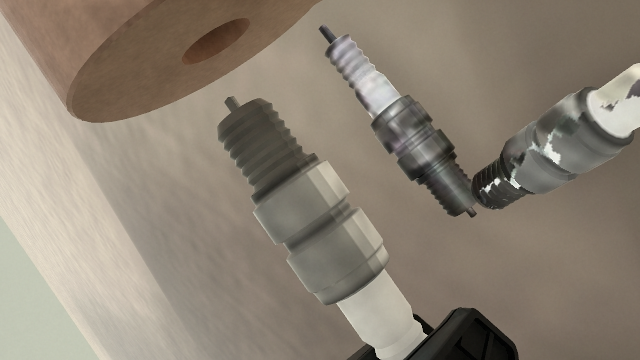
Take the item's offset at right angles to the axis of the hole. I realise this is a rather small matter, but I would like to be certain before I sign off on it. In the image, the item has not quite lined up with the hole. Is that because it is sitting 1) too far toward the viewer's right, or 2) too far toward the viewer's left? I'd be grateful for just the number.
2
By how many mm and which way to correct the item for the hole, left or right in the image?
4.1 mm right
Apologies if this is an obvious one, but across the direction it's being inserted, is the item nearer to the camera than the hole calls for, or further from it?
further
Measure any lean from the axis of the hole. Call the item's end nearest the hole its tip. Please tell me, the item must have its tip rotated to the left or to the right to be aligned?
To the right.
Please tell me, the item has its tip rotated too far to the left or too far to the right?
Too far to the left.
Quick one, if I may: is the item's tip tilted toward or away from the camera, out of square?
Away
